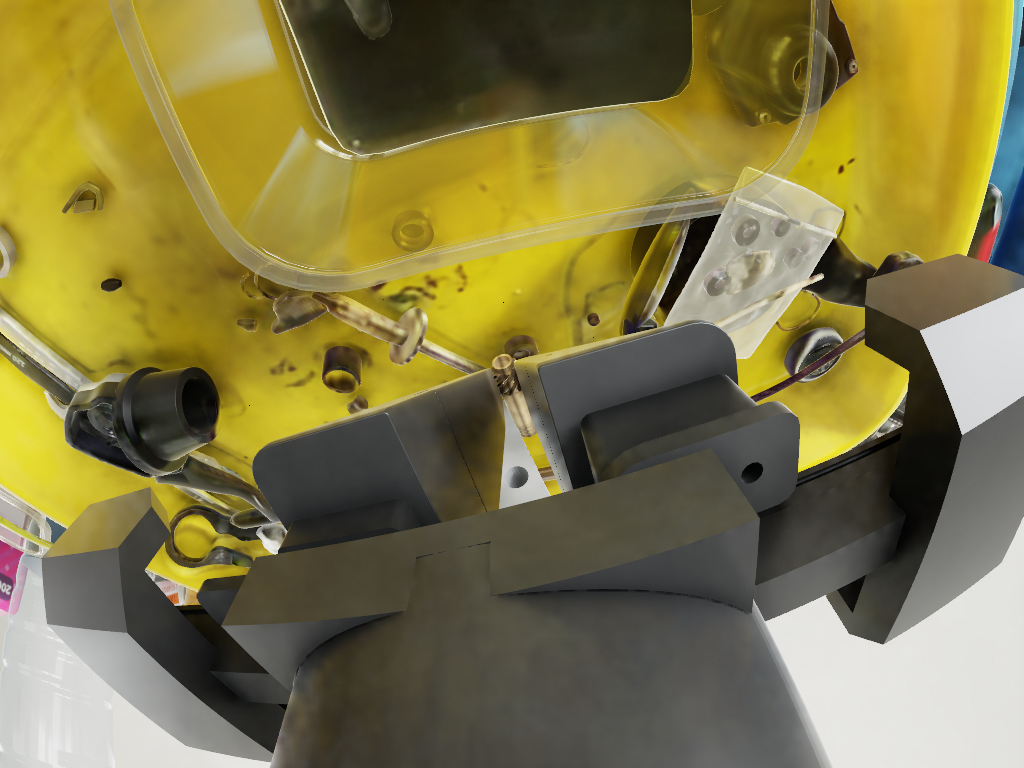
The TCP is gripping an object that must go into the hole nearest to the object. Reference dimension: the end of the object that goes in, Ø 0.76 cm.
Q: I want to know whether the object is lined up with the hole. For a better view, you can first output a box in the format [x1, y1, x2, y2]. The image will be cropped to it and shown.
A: [440, 370, 620, 550]
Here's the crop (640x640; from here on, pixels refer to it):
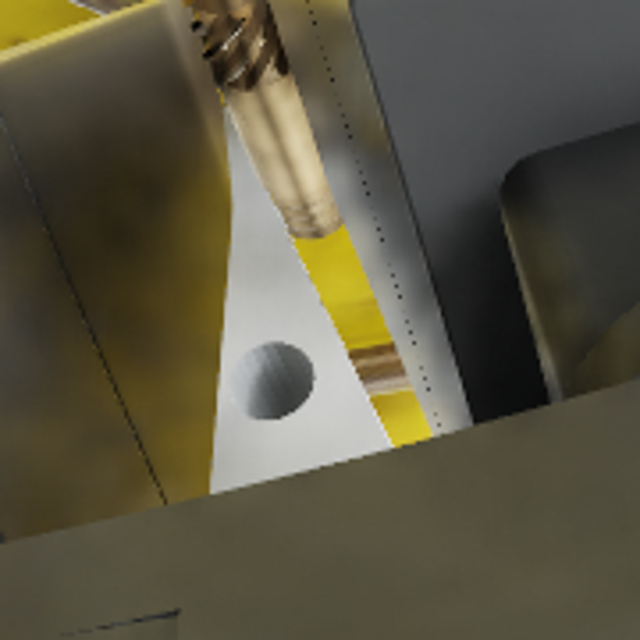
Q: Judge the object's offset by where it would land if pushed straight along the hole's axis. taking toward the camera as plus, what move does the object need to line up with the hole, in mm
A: +8.7 mm
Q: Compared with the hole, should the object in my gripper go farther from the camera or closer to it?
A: It should go closer to the camera.
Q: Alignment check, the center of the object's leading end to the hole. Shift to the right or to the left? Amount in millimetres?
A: 10.3 mm left
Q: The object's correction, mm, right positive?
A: -10.3 mm
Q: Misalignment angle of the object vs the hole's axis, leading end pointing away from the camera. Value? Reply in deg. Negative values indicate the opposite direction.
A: -4
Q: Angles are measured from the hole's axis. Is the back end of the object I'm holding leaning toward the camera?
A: No.
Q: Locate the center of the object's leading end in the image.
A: (315, 210)
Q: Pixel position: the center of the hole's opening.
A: (271, 381)
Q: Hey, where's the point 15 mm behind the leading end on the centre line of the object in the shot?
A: (275, 111)
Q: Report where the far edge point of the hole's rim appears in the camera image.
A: (257, 346)
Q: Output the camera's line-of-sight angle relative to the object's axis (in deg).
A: 39
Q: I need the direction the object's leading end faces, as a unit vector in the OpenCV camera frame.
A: [0.25, 0.65, 0.71]
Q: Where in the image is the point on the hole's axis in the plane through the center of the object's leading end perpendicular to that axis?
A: (244, 326)
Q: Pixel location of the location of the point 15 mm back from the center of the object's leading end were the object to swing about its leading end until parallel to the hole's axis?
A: (279, 118)
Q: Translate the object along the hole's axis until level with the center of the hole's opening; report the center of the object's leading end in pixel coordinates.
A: (337, 269)
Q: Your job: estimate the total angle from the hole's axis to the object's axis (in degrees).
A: 4
